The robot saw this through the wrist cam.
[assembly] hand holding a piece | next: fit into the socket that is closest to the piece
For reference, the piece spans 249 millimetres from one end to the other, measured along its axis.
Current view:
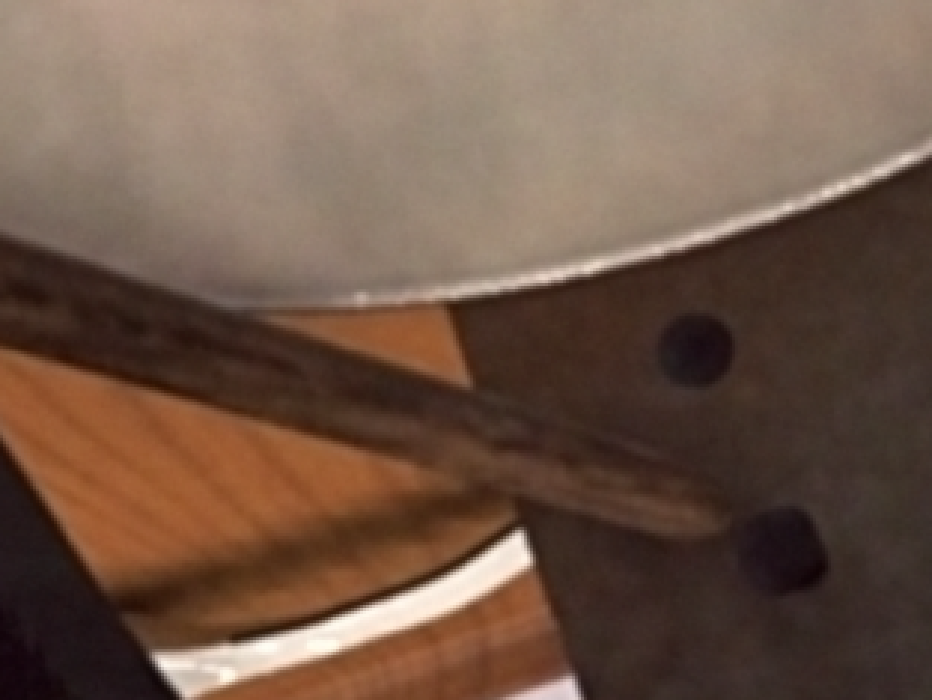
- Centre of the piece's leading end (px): (699, 505)
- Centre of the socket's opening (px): (780, 551)
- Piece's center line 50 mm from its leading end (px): (428, 421)
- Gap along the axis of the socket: 8 mm
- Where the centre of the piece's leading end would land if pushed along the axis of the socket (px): (732, 526)

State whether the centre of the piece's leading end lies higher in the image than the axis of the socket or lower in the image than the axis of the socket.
Higher

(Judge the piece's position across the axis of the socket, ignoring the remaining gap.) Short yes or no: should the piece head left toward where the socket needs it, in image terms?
No

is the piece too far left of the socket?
yes

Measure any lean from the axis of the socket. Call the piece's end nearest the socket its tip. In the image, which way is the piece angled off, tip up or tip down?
Tip up

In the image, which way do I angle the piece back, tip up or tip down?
Tip down
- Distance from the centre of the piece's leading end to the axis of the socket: 5 mm
